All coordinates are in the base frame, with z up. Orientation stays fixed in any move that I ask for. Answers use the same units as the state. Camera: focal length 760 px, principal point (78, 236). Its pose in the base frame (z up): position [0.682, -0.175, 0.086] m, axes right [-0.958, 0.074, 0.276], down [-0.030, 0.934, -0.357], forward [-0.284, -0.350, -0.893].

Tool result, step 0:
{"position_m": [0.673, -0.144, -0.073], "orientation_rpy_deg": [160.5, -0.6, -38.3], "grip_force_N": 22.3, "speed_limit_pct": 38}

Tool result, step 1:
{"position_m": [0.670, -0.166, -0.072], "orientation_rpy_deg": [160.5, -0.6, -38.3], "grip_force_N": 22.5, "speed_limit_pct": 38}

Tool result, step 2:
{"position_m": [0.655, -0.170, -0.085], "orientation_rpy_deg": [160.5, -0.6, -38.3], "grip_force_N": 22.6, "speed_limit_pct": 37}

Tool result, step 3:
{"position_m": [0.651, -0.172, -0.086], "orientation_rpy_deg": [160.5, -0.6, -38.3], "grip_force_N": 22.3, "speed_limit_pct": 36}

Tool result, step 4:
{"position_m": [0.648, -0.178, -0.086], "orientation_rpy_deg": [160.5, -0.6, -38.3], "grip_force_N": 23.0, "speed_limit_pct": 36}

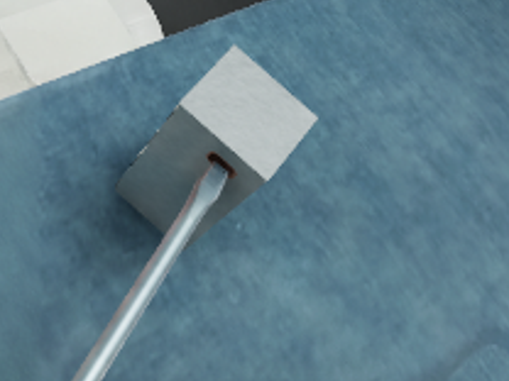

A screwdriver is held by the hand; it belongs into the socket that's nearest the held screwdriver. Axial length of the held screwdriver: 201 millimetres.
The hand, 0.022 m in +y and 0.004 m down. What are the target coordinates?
[0.648, -0.156, -0.090]
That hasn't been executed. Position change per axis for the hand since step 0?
[-0.025, -0.034, -0.013]
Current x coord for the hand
0.648
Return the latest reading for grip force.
23.0 N
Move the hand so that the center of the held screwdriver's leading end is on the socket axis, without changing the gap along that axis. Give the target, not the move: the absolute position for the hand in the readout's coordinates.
[0.648, -0.178, -0.086]
